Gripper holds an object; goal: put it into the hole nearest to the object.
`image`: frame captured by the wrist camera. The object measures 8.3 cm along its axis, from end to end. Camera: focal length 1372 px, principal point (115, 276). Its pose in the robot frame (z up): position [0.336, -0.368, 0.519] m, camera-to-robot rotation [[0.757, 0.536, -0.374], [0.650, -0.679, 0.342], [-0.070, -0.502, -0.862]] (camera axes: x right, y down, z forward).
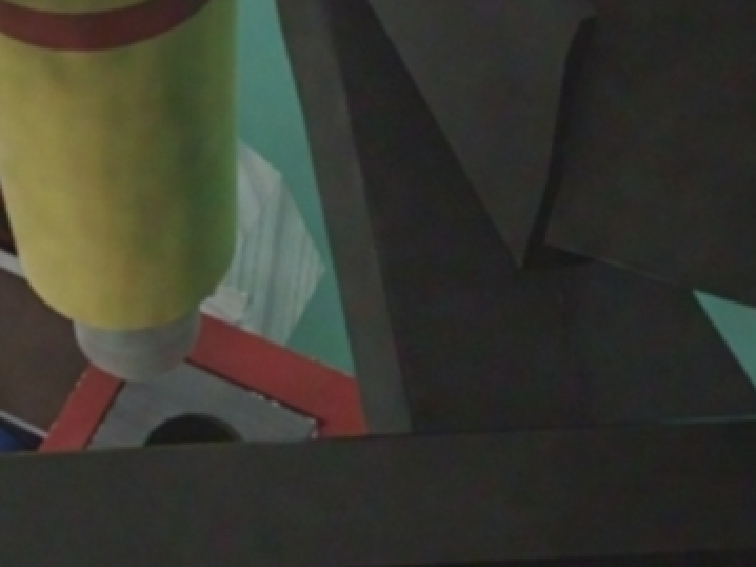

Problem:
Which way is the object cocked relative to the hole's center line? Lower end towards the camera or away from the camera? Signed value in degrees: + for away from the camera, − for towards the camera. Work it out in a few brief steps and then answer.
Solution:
If it were straight, the object would be seen about 28° from end-on
It's seen about 29° from end-on
Its upper end leans 29 - 28 = 1° away from the camera, so its lower end points towards the camera
So: -1

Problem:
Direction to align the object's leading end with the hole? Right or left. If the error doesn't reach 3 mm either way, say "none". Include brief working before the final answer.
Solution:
Lower end at (139, 335), hole at (194, 463)
Gap along the axis ≈ 33.1 mm
Pushed straight in, it lands at (153, 450)
Its miss has a component of 40.0 px left
Scale that way ≈ 7.5 px/mm
Offset = 40.0 / 7.5 = 5.3 mm
So: Right

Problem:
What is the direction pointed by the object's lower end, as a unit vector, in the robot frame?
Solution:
[0.01, -0.01, -1.00]

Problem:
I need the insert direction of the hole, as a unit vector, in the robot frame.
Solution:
[0.00, 0.00, -1.00]

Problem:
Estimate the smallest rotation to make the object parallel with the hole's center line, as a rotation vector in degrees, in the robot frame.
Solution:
[1, 1, 0]

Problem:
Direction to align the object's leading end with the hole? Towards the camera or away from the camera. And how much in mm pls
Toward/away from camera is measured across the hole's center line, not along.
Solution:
2.4 mm towards

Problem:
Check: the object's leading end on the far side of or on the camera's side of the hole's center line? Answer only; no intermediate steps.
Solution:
Far side

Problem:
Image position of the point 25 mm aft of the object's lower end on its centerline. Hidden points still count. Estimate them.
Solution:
(124, 212)

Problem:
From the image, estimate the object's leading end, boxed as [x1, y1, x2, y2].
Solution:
[83, 286, 196, 385]

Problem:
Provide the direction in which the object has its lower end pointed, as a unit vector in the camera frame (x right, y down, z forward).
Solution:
[0.07, 0.51, 0.85]

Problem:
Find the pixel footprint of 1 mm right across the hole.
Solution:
7.5

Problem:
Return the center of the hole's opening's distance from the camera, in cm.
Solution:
18.4 cm
